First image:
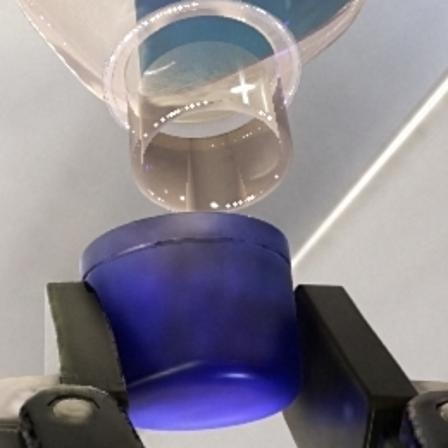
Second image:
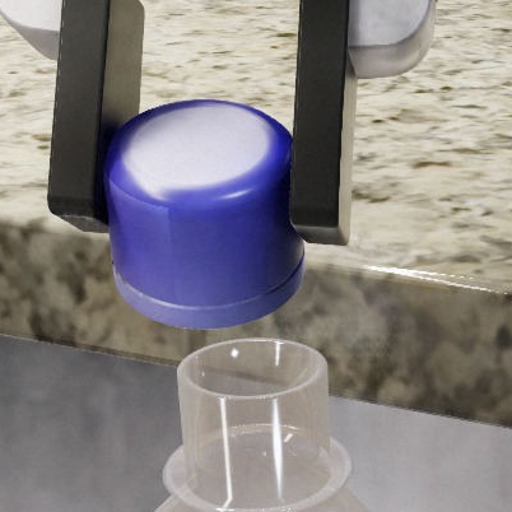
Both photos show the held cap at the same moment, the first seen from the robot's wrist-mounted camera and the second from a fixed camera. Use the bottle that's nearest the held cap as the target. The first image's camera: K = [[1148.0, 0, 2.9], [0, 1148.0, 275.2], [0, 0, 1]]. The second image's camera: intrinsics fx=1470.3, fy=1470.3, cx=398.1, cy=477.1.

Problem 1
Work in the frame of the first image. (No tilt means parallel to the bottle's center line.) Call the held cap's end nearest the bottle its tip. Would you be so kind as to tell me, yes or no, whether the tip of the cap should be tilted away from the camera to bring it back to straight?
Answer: Yes
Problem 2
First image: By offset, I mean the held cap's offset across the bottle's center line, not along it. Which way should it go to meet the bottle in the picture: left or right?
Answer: Right
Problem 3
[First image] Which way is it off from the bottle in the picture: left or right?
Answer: Left
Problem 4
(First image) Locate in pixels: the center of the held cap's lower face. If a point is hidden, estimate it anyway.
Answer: (182, 255)
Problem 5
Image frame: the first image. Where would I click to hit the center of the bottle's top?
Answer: (211, 161)
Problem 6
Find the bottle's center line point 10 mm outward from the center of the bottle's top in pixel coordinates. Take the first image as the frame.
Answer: (217, 207)
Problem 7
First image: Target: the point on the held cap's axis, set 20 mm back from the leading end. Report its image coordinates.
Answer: (194, 384)
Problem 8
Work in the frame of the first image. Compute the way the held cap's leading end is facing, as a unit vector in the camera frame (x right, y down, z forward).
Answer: [-0.02, -0.92, 0.39]
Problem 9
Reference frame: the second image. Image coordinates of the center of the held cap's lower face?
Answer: (210, 269)
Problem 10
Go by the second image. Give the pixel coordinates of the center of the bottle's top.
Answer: (252, 368)
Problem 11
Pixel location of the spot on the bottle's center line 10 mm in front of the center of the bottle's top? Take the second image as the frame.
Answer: (249, 312)
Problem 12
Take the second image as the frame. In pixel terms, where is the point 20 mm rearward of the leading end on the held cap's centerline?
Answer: (201, 163)
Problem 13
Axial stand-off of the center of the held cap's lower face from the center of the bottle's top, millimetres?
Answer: 18.1 mm
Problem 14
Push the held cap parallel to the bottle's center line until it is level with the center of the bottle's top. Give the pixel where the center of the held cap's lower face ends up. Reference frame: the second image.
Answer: (217, 371)
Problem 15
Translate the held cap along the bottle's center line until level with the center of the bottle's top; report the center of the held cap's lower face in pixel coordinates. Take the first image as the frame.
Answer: (174, 168)
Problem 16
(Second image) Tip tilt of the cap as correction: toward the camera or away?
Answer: As correction, the tip should be tilted 17° toward the camera.
